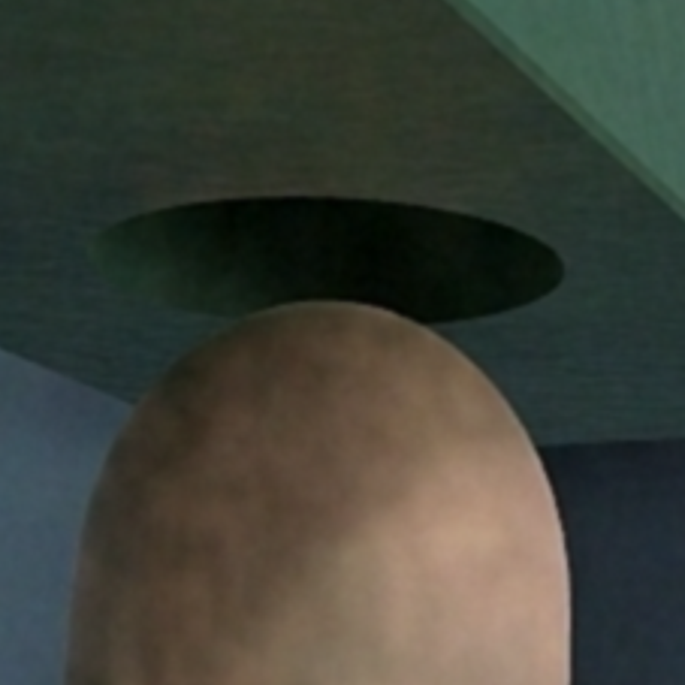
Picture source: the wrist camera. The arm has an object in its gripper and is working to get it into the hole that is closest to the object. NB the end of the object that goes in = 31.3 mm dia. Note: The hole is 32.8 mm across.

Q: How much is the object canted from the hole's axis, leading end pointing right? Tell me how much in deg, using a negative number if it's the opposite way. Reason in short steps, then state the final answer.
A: Leading end at [334, 314]
20 mm back along its center line: [318, 614]
If it were straight, that would be at [323, 621]
The difference has a component of 5.7 px left
At about 15.82 px/mm, that's 5.7 / 15.82 = 0.4 mm
Its back end leans asin(0.4 / 20) = 1° that way, so its leading end points right
Answer: +1
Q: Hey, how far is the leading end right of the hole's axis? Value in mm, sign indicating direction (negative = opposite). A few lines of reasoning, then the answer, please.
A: Leading end at [334, 314], hole at [325, 268]
Gap along the axis ≈ 4.1 mm
Pushed straight in, it lands at [336, 254]
Its miss has a component of 10.7 px right
Scale that way ≈ 14.63 px/mm
Offset = 10.7 / 14.63 = 0.7 mm
Answer: +0.7
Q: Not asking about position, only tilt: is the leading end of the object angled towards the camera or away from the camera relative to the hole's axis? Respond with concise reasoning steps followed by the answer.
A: If it were straight, the object would be seen about 76° from end-on
It's seen about 69° from end-on
Its back end leans 76 - 69 = 7° towards the camera, so its leading end points away from the camera
Answer: Away
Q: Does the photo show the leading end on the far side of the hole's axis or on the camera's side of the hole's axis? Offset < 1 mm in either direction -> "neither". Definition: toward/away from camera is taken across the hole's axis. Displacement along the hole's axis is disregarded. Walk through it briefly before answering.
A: Leading end at [334, 314], hole at [325, 268]
Gap along the axis ≈ 4.1 mm
Pushed straight in, it lands at [336, 254]
Its miss has a component of 13.6 px towards the camera
Scale that way ≈ 4.0 px/mm
Offset = 13.6 / 4.0 = 3.4 mm
Answer: Camera's side
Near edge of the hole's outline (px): [327, 196]
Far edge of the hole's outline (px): [324, 327]
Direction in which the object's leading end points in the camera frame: [0.06, -0.87, 0.49]
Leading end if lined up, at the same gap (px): [323, 326]
